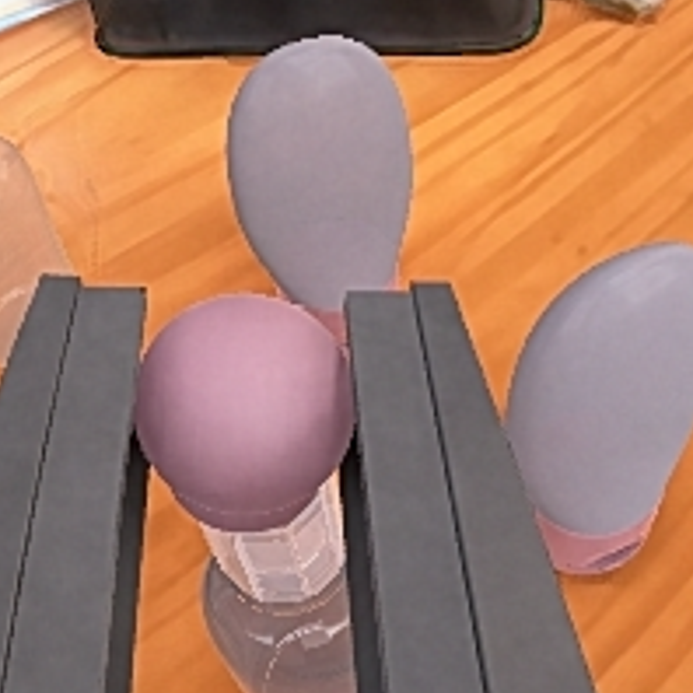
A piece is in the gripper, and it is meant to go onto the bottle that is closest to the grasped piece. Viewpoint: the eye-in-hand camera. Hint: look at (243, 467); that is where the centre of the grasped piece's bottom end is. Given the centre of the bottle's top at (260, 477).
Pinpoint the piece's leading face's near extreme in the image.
(265, 532)
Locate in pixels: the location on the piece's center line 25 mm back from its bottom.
(245, 335)
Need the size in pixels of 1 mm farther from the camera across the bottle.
6.8
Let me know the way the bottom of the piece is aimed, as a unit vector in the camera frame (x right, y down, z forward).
[-0.06, 0.78, 0.62]
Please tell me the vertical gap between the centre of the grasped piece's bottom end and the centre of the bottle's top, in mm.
2.7 mm
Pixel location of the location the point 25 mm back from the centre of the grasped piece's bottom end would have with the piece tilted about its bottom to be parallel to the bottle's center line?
(203, 347)
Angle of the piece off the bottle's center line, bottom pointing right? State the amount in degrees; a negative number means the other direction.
-10.6
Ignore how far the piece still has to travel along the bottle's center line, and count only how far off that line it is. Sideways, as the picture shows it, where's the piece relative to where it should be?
Too far left
